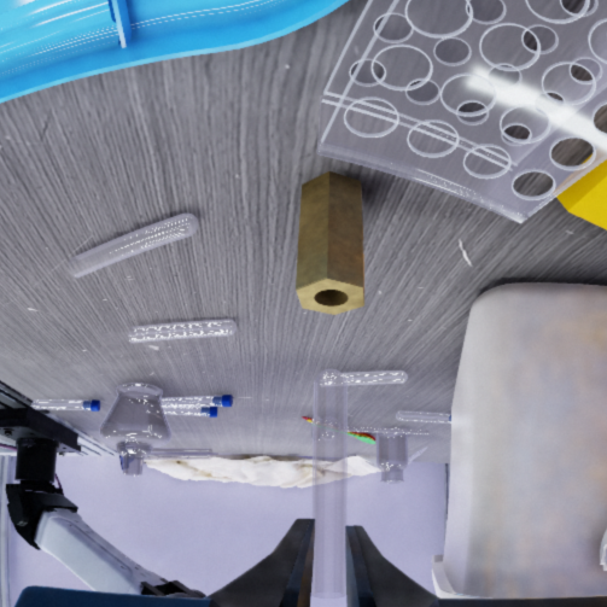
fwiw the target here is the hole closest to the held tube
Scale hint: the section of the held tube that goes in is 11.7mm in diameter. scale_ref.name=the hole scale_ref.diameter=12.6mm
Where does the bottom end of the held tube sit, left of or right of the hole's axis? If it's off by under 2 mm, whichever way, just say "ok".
ok

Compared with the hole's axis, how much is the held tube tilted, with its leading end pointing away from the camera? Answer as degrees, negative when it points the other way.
-4
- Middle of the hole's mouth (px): (331, 298)
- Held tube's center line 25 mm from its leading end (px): (330, 439)
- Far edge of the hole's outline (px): (331, 306)
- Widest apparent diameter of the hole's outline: 34 px
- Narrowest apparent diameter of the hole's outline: 17 px
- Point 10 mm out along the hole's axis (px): (330, 321)
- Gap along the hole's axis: 29.0 mm
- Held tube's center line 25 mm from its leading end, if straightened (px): (329, 438)
